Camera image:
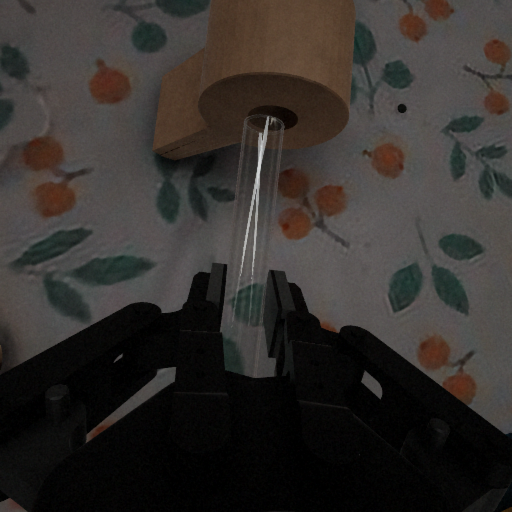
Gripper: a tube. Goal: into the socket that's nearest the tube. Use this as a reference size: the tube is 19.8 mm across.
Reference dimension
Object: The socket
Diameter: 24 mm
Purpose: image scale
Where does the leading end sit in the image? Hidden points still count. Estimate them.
(264, 123)
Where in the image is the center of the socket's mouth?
(272, 118)
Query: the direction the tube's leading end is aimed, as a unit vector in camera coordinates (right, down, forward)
[0.11, -0.99, 0.11]
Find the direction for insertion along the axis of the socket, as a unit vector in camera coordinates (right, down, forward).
[0.09, -0.99, 0.13]
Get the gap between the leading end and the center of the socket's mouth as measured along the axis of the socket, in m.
0.0012
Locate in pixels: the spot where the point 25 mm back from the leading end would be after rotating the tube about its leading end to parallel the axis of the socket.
(259, 173)
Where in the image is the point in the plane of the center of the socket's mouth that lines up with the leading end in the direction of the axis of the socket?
(264, 121)
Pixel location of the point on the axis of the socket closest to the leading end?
(272, 121)
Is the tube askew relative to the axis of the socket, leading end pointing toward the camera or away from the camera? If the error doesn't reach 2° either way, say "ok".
ok
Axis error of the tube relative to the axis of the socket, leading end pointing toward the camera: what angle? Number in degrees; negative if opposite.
1
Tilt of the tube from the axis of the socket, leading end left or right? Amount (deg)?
1° right
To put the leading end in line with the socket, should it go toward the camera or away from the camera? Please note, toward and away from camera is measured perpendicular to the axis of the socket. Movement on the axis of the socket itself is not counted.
Toward
